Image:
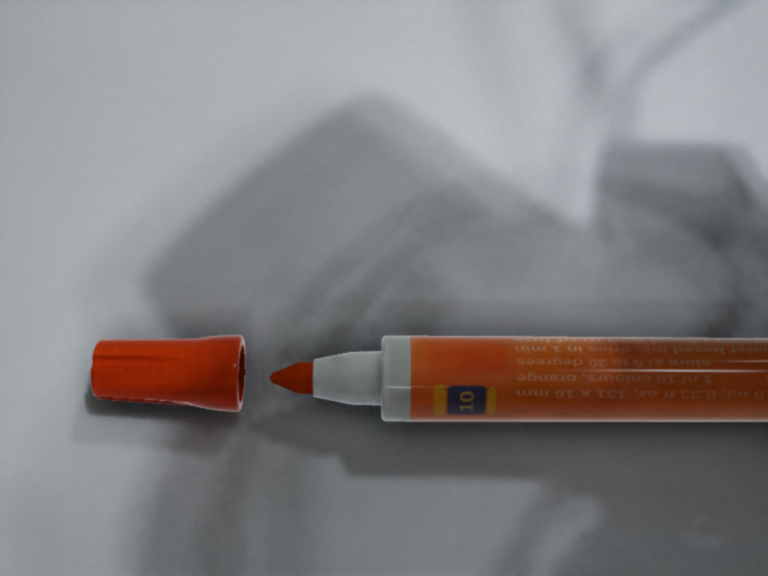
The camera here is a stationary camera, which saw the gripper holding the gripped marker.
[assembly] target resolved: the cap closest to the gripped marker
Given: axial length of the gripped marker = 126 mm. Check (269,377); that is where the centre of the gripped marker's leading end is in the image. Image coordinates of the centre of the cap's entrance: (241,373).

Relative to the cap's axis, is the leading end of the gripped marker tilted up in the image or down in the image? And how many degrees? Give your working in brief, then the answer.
Leading end at (269,377)
50 mm back along its center line: (529,378)
If it were straight, that would be at (528,385)
The difference has a component of 6.5 px up in the image
At about 5.21 px/mm, that's 6.5 / 5.21 = 1.2 mm
Its rear end leans asin(1.2 / 50) = 1° that way, so its leading end points down in the image
Final answer: down, 1°
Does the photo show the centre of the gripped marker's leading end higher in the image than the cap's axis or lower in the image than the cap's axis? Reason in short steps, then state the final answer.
Leading end at (269,377), cap at (241,373)
Gap along the axis ≈ 5.5 mm
Pushed straight in, it lands at (240,377)
Its miss has a component of 3.5 px down in the image
Scale that way ≈ 5.21 px/mm
Offset = 3.5 / 5.21 = 0.7 mm
Final answer: lower
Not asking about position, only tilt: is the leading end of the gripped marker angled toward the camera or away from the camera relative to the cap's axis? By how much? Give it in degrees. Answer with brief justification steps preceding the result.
If it were straight, the gripped marker would be seen about 85° from end-on
It's seen about 84° from end-on
Its rear end leans 85 - 84 = 1° toward the camera, so its leading end points away from the camera
Final answer: away, 1°
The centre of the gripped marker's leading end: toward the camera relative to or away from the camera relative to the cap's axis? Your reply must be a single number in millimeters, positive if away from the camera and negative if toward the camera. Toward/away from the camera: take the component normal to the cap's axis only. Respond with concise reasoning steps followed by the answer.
Leading end at (269,377), cap at (241,373)
Gap along the axis ≈ 5.5 mm
Pushed straight in, it lands at (240,377)
Its miss has a component of 1.0 px toward the camera
Scale that way ≈ 0.54 px/mm
Offset = 1.0 / 0.54 = 1.9 mm
Final answer: -1.9
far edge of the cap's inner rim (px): (244,373)
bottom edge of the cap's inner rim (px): (240,402)
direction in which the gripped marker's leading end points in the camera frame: [-1.00, 0.00, 0.00]
